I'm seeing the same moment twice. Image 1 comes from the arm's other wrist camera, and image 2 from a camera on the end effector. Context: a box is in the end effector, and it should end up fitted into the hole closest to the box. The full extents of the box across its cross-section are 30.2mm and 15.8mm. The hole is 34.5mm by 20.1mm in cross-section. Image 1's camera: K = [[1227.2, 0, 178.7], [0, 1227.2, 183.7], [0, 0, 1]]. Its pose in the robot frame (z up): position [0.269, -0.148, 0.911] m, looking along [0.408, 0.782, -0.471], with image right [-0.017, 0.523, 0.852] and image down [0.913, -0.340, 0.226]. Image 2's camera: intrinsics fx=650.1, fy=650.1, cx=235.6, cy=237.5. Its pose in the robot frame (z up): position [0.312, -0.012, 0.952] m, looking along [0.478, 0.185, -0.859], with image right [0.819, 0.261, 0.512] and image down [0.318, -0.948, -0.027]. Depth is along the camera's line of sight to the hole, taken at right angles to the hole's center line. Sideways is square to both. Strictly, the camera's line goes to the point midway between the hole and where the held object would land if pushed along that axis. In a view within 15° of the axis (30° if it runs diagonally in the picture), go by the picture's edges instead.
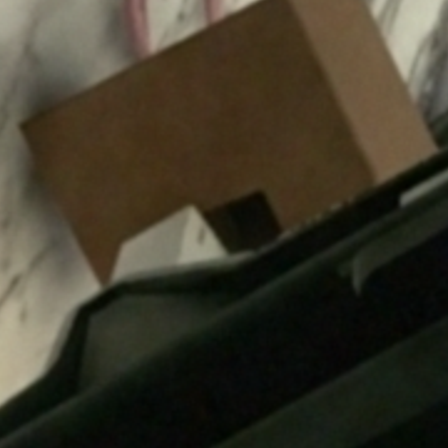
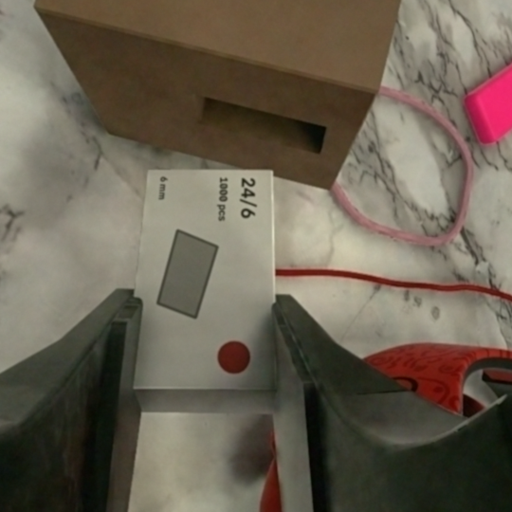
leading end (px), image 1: (202, 285)
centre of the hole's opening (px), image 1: (261, 280)
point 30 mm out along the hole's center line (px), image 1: (184, 345)
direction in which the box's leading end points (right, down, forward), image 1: [0.11, -0.41, 0.91]
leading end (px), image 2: (211, 188)
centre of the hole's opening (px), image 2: (259, 125)
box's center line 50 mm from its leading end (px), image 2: (202, 380)
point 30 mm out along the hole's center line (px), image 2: (228, 235)
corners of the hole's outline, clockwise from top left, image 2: (192, 93), (329, 127), (319, 154), (197, 123)
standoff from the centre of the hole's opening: 20 mm
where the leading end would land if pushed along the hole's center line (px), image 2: (231, 116)
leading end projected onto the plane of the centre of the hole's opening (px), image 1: (252, 245)
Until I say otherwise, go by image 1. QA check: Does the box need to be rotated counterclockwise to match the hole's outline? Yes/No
No
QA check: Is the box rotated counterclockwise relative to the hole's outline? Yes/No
Yes
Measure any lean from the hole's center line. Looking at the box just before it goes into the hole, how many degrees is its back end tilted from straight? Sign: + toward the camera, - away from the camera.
+17°
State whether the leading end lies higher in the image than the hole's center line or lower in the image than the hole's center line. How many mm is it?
higher, 6 mm
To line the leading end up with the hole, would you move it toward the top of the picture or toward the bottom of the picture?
down
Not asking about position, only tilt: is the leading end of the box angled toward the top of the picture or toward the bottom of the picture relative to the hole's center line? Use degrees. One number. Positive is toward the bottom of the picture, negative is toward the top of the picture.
-19
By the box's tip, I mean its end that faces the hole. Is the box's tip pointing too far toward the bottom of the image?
No
